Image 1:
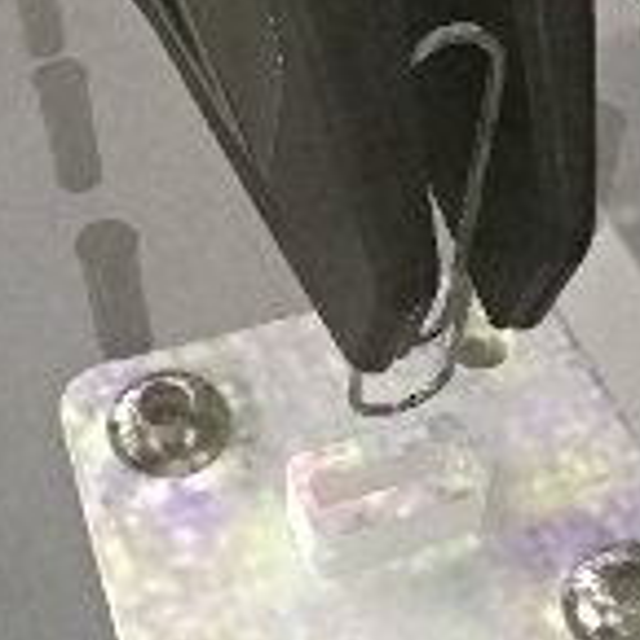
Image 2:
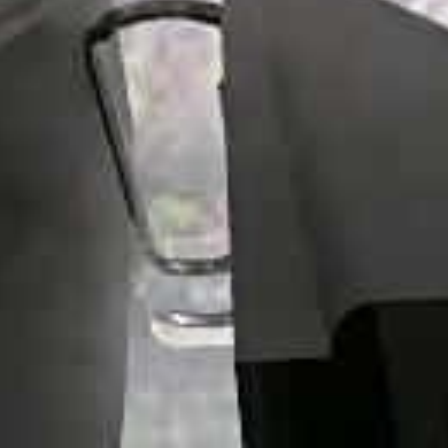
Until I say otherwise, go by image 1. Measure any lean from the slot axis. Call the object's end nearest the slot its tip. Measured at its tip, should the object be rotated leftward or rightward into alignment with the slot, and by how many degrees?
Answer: Rightward, 3.4°
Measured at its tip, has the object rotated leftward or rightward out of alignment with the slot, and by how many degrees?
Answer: Leftward, 3.4°
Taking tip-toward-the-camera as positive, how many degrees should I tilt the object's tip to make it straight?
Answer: 2.5 degrees
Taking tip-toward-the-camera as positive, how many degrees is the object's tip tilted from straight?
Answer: -2.5 degrees
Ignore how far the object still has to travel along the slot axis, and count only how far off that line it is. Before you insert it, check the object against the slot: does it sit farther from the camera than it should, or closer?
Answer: Farther
